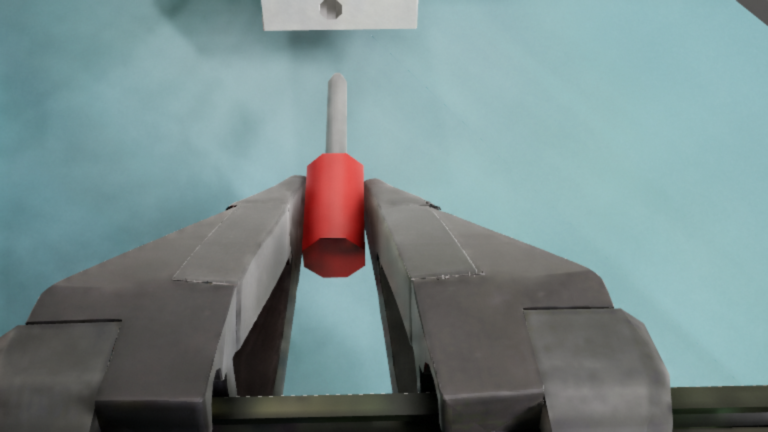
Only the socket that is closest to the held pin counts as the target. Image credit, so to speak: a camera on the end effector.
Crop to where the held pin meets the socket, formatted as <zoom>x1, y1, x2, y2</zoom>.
<zoom>220, 0, 430, 210</zoom>
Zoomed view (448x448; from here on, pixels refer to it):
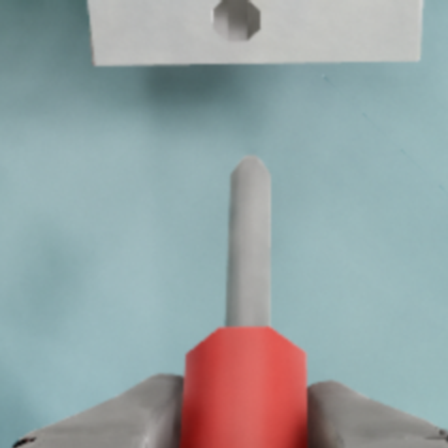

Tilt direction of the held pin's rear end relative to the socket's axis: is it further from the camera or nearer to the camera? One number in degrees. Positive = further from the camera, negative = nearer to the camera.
+2.7

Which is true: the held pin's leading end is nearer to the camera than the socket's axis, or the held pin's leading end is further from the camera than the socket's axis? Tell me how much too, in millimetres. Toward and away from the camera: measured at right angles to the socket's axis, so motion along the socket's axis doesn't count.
8 mm further

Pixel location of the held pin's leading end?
(251, 162)

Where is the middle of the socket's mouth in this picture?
(236, 19)

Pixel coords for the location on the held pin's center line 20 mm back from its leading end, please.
(249, 264)

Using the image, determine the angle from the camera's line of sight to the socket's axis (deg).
28.2

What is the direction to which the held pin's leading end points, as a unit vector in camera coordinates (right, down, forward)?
[-0.03, -0.73, 0.68]

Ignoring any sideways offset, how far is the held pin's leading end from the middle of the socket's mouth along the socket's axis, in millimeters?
22 mm

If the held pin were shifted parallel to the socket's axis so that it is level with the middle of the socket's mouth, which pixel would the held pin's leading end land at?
(251, 72)

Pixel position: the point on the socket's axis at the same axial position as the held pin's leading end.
(234, 107)
